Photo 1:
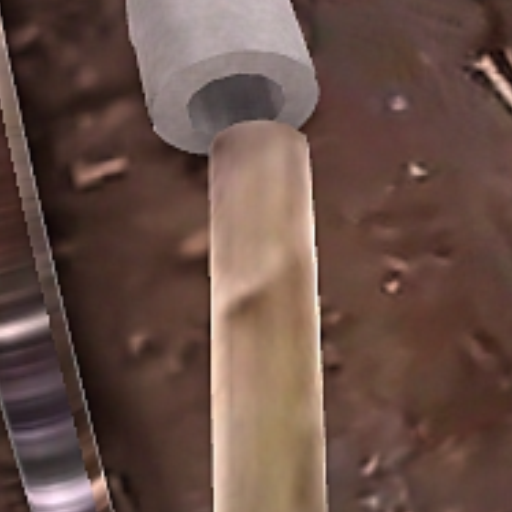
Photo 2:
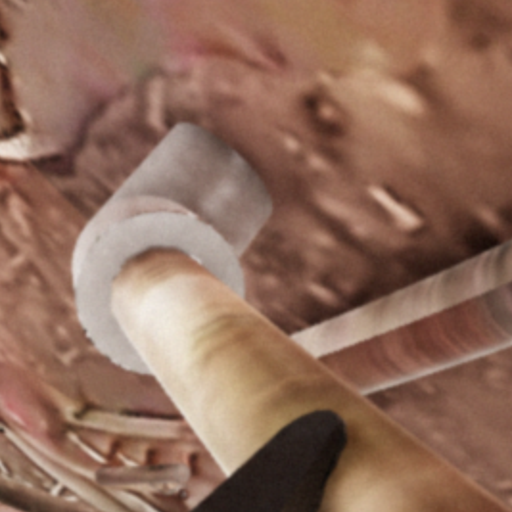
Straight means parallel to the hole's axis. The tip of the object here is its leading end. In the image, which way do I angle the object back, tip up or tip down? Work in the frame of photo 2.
Tip down
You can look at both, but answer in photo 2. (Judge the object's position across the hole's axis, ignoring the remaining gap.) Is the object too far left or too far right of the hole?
left
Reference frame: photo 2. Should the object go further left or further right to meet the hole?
right
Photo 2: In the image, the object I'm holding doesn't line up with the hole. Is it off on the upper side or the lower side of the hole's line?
upper
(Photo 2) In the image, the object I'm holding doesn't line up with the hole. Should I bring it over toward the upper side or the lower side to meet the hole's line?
lower
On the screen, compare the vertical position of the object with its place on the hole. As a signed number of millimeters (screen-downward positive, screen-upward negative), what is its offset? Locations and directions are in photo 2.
-1.8 mm
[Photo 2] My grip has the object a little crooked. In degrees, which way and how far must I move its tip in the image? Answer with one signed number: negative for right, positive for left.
-8°
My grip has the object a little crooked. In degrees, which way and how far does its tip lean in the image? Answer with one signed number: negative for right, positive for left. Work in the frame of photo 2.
8°
